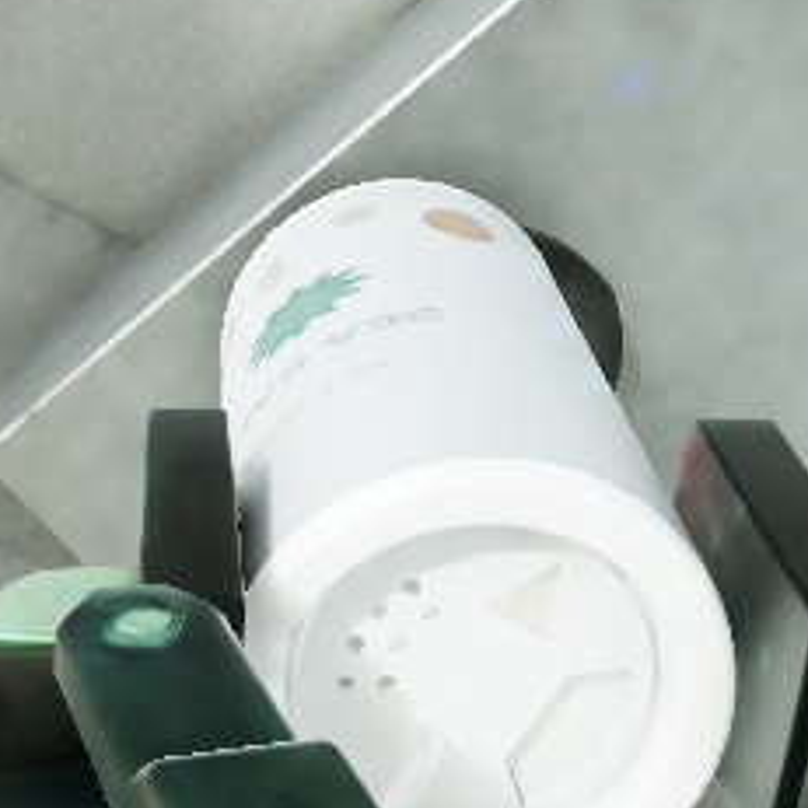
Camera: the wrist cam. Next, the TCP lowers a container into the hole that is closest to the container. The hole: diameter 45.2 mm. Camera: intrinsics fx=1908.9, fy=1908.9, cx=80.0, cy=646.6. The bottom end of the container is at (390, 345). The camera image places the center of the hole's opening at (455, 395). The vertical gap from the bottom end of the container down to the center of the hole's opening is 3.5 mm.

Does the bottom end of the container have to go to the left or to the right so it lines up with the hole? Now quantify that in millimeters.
6.6 mm right
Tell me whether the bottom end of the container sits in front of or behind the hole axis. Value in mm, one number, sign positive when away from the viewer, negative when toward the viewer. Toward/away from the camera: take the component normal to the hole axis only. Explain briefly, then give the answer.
Leading end at (390, 345), hole at (455, 395)
Gap along the axis ≈ 3.5 mm
Pushed straight in, it lands at (388, 335)
Its miss has a component of 74.0 px toward the viewer
Scale that way ≈ 7.53 px/mm
Offset = 74.0 / 7.53 = 9.8 mm
Answer: -9.8
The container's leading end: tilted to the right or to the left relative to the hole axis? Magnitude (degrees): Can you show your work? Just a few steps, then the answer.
Leading end at (390, 345)
50 mm back along its center line: (428, 513)
If it were straight, that would be at (420, 522)
The difference has a component of 9.8 px to the right
At about 10.29 px/mm, that's 9.8 / 10.29 = 1.0 mm
Its back end leans asin(1.0 / 50) = 1° that way, so its leading end points to the left
Answer: 1° left
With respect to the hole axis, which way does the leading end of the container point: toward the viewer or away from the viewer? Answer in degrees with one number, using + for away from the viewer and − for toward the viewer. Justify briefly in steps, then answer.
Leading end at (390, 345)
50 mm back along its center line: (428, 513)
If it were straight, that would be at (420, 522)
The difference has a component of 6.9 px toward the viewer
At about 9.1 px/mm, that's 6.9 / 9.1 = 0.8 mm
Its back end leans asin(0.8 / 50) = 1° that way, so its leading end points away from the viewer
Answer: 1
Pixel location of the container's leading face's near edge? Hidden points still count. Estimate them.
(355, 183)
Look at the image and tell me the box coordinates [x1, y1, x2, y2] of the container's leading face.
[221, 178, 560, 499]
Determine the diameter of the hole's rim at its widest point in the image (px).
369
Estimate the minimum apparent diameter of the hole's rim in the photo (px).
333
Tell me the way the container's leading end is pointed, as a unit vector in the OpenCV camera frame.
[0.07, -0.47, 0.88]
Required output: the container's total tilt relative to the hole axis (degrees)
1
